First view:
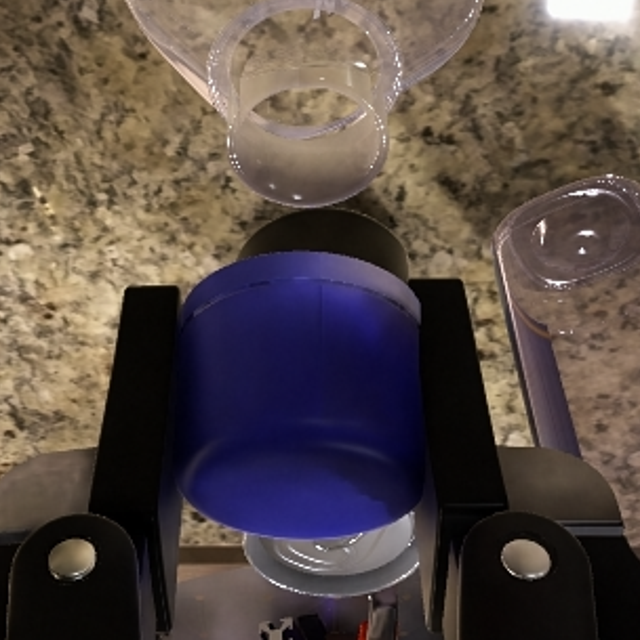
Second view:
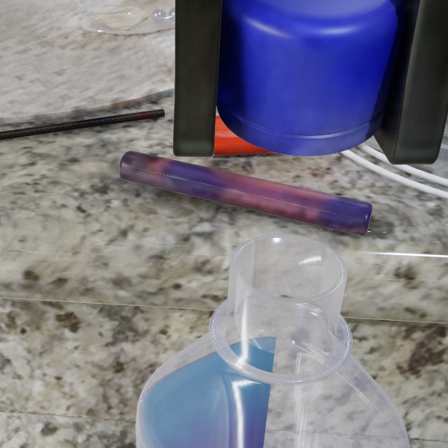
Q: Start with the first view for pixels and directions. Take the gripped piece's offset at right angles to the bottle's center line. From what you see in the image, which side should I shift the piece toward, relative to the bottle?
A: The right
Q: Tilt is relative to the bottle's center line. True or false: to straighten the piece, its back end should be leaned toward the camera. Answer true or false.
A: true
